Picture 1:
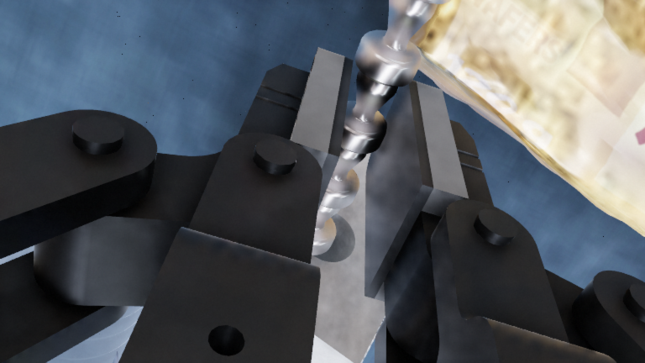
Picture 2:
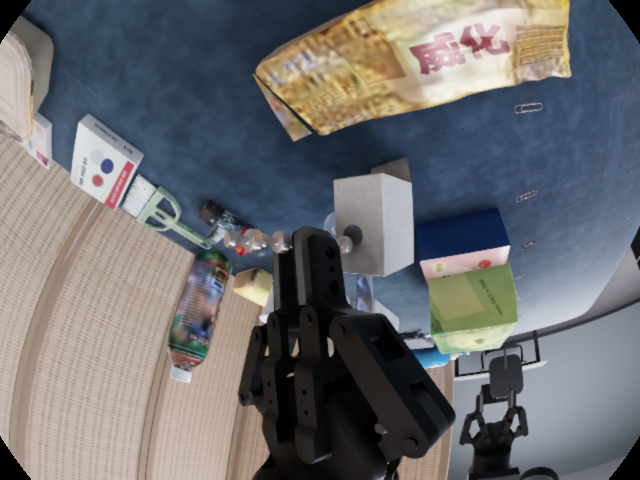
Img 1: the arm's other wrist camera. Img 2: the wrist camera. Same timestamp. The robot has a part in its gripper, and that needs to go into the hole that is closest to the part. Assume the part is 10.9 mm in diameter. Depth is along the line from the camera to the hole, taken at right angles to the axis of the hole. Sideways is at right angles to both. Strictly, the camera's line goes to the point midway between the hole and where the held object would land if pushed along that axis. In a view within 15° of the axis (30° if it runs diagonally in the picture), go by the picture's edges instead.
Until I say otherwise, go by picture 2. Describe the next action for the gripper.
Tilt the part's back end 8 degrees down in the image and 6 degrees toward the camera, pivoting on its leading end. Move the part 5.1 mm up in the image and 4.1 mm toward the camera. Then slide it straight in.
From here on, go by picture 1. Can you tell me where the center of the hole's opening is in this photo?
(327, 235)
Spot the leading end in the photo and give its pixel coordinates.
(308, 237)
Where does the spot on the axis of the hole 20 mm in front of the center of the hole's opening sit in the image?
(359, 189)
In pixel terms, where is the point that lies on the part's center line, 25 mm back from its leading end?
(342, 159)
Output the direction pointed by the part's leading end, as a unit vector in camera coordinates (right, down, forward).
[-0.29, 0.69, 0.66]
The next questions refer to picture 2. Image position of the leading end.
(346, 245)
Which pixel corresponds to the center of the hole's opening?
(352, 235)
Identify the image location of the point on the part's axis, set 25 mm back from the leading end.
(317, 243)
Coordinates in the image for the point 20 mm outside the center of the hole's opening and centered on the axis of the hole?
(333, 238)
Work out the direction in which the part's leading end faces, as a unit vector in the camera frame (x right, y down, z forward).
[0.72, 0.04, 0.70]
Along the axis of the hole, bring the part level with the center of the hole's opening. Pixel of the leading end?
(348, 244)
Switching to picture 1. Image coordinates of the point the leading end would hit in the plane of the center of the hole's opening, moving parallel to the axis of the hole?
(304, 242)
